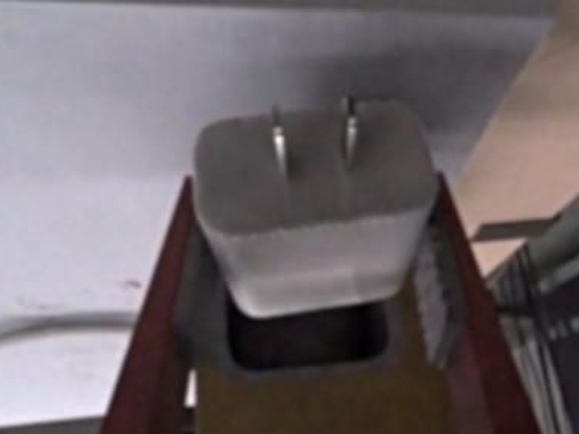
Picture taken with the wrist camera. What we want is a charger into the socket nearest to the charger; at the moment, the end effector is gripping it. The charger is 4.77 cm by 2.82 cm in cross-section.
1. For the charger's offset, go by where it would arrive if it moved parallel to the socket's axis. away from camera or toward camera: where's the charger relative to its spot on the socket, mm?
away from camera, 7.5 mm
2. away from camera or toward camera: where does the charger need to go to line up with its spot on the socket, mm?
toward camera, 7.5 mm
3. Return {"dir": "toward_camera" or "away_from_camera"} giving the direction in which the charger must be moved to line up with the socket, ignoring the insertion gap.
{"dir": "toward_camera"}
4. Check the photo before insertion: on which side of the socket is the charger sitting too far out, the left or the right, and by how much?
The left, 3.5 mm
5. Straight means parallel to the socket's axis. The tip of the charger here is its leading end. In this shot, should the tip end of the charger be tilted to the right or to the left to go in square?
It should be tilted to the left.
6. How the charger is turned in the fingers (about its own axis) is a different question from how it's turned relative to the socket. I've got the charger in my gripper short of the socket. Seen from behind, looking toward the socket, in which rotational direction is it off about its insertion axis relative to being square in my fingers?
Counter-clockwise
